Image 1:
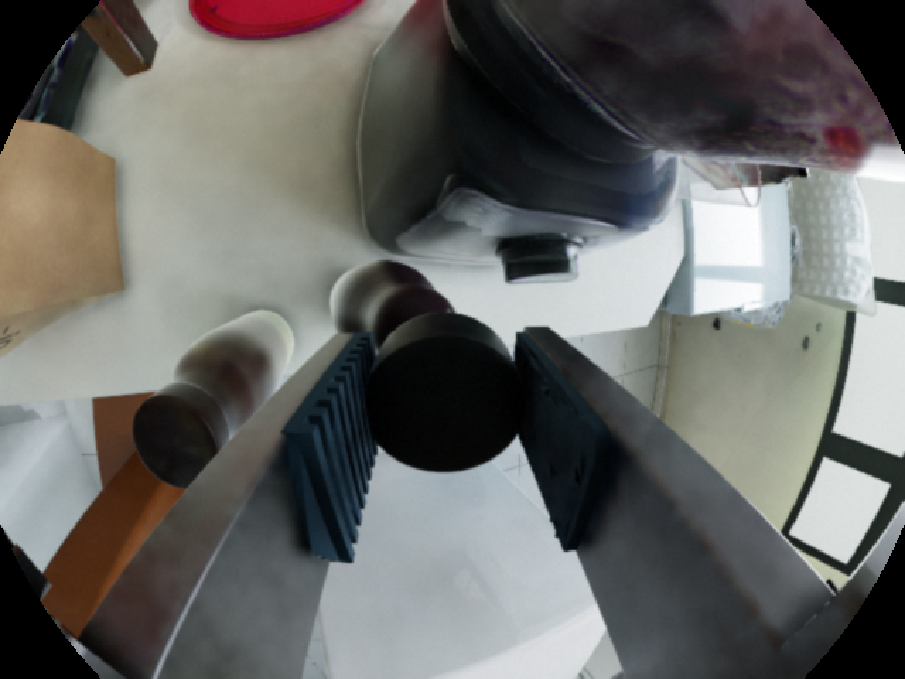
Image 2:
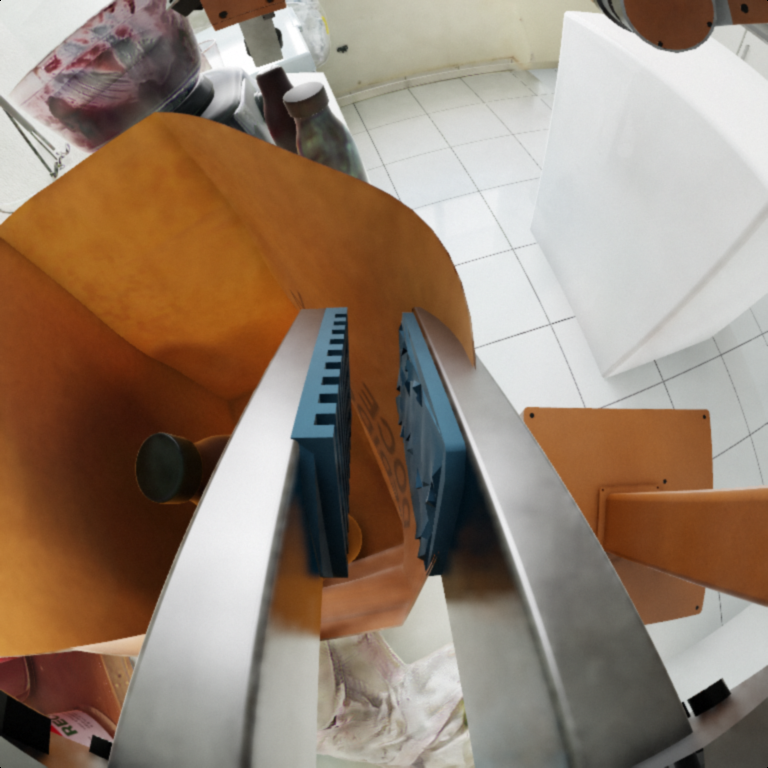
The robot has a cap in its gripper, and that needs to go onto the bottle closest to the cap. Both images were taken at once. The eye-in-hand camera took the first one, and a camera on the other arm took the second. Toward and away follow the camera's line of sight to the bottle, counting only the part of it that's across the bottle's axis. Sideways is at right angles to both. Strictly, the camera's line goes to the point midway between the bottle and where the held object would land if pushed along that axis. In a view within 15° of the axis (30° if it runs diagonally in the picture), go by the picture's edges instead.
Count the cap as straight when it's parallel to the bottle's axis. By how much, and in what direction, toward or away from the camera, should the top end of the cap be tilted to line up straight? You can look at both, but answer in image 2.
20° away from the camera

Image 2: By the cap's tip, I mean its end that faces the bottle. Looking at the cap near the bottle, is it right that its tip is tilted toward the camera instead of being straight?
No

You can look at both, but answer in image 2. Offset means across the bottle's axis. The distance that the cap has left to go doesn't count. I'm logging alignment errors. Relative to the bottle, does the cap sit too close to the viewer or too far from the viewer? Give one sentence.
It sits too close to the viewer.

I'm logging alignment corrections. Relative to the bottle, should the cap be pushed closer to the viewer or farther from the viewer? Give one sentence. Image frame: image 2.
It should be pushed farther from the viewer.

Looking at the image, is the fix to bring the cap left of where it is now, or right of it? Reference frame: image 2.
The fix is to bring it left.

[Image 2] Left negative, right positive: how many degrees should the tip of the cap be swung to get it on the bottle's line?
10°

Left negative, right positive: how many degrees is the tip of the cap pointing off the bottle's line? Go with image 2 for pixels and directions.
-10°

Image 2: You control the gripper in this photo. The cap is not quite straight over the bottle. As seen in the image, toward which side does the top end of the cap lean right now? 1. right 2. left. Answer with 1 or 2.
1
